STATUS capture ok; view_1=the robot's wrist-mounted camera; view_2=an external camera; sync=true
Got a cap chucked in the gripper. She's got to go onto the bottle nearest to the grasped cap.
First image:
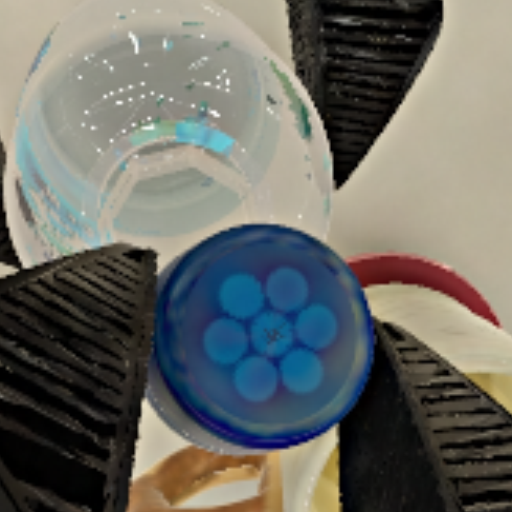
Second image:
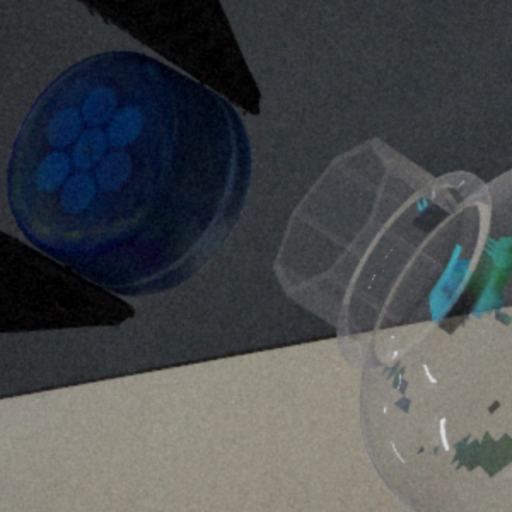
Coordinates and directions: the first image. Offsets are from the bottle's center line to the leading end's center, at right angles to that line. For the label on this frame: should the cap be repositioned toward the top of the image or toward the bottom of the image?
Top
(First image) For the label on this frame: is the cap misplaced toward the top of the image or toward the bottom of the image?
Bottom
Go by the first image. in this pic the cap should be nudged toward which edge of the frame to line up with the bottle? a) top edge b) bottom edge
a
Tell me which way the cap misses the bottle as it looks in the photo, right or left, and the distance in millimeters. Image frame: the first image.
Right, 6 millimeters
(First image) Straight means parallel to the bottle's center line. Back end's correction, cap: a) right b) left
b
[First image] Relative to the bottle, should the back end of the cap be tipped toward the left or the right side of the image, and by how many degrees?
Toward the left side, 10.6 degrees
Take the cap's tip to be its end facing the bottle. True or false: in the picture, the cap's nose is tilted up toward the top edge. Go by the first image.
False
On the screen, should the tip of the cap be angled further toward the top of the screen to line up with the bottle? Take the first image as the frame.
Yes
